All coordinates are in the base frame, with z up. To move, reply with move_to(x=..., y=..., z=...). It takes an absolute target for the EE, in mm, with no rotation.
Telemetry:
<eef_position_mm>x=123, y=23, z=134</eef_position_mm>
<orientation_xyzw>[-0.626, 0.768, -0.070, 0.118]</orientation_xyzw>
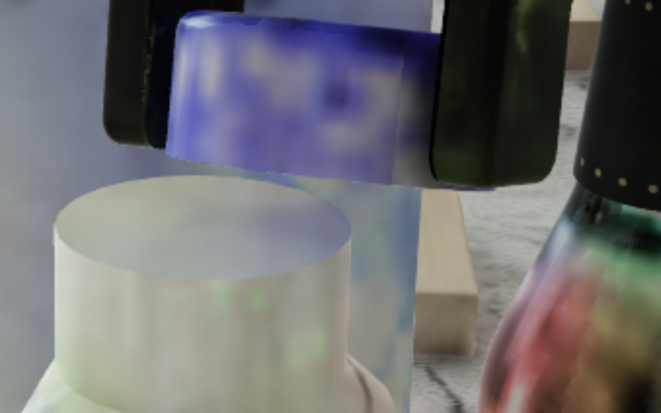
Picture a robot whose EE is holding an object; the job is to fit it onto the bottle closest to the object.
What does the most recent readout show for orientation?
[-0.626, 0.768, -0.070, 0.118]
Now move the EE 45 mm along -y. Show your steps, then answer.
Now at x=123, y=23, z=134
Move by x=0, y=-45, z=0
x: 123 + 0 = 123
y: 23 - 45 = -22
z: 134 + 0 = 134
Final answer: move_to(x=123, y=-22, z=134)
